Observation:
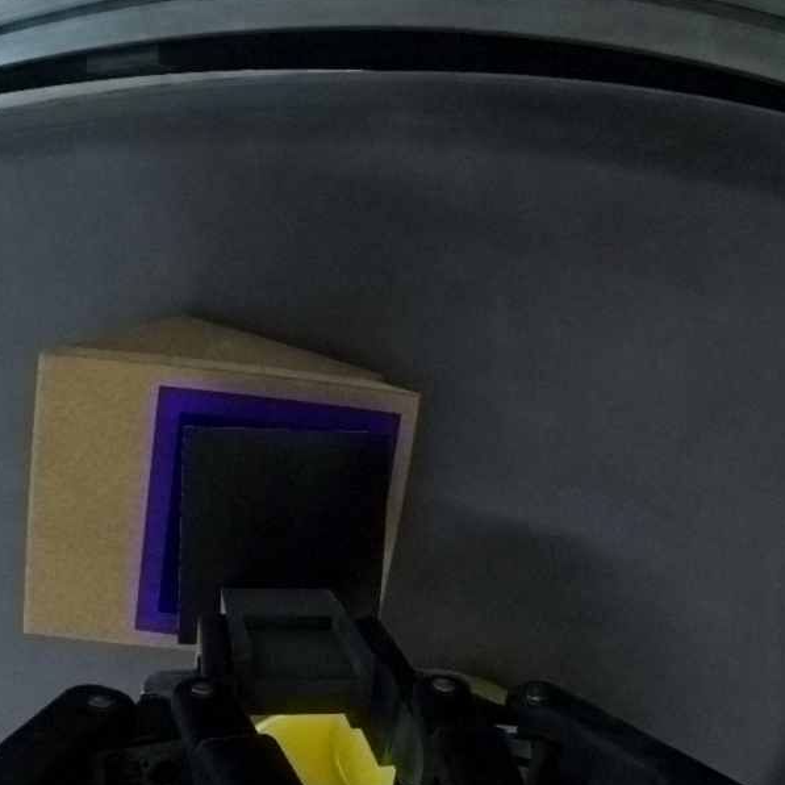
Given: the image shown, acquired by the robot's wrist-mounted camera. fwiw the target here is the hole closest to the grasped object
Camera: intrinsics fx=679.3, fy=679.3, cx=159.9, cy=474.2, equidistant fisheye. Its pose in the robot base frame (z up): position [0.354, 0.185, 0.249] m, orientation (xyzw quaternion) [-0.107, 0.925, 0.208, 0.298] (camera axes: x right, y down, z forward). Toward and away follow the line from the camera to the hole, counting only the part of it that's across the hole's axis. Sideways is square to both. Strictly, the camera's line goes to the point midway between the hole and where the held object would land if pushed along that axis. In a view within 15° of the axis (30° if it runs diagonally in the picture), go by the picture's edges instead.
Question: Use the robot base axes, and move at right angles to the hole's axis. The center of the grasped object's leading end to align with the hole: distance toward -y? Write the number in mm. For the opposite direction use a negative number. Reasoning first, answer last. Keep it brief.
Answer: Move to the right ≈ -2.6 mm, along [-0.59, -0.55, -0.59]
Move further from the camera ≈ 0.1 mm, along [-0.57, 0.80, -0.16]
y: -2.6 × -0.55 + 0.1 × 0.8 = 1.5 mm
Answer: -1.5
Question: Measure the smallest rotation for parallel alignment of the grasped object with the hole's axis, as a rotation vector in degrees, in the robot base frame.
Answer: [-2, -2, -2]
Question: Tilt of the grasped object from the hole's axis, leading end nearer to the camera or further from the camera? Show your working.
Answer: Leading end at (282, 536)
50 mm back along its center line: (316, 593)
If it were straight, that would be at (322, 606)
The difference has a component of 13.6 px nearer to the camera
At about 4.11 px/mm, that's 13.6 / 4.11 = 3.3 mm
Its rear end leans asin(3.3 / 50) = 4° that way, so its leading end points further from the camera
Answer: Further
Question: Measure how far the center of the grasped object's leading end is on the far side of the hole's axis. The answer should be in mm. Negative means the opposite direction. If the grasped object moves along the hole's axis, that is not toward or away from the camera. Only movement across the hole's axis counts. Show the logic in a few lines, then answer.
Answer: Leading end at (282, 536), hole at (267, 526)
Gap along the axis ≈ 14.2 mm
Pushed straight in, it lands at (274, 521)
Its miss has a component of 0.2 px nearer to the camera
Scale that way ≈ 3.1 px/mm
Offset = 0.2 / 3.1 = 0.1 mm
Answer: -0.1
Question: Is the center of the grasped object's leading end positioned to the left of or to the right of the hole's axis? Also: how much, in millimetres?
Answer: Right, 2.6 mm
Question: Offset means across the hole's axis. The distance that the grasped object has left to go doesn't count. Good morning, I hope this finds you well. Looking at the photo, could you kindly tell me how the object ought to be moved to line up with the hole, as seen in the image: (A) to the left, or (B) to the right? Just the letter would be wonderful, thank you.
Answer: A
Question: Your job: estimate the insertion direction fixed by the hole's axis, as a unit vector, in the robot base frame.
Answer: [0.57, 0.24, -0.79]
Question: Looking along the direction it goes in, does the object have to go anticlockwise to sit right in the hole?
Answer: No
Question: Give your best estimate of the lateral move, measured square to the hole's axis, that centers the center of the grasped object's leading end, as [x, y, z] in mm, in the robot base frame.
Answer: [1.5, 1.5, 1.5]
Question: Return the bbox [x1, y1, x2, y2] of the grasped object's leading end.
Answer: [177, 426, 387, 634]
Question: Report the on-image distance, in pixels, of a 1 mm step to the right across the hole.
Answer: 3.3
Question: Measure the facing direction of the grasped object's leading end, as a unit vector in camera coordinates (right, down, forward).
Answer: [0.03, -0.16, 0.99]
